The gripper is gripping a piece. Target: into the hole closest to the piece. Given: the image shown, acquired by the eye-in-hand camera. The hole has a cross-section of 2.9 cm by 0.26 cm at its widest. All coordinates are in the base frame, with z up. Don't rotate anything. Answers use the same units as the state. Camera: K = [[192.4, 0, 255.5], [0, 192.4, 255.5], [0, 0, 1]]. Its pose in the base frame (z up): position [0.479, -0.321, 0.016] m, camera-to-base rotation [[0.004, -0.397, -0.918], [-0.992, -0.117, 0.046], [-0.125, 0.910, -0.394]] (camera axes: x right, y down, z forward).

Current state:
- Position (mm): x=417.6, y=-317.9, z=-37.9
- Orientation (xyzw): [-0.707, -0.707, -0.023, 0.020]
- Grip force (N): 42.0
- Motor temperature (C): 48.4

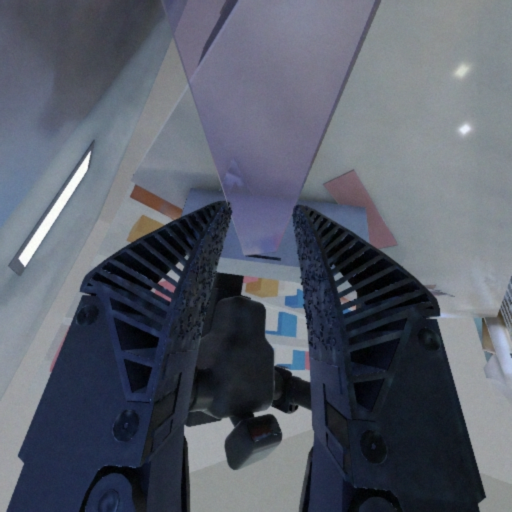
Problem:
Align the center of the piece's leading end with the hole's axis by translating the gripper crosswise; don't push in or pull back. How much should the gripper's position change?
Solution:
x=0.0, y=-2.8, z=-1.8
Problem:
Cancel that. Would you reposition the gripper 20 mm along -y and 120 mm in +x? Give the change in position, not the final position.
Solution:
x=120.0, y=-20.0, z=0.0
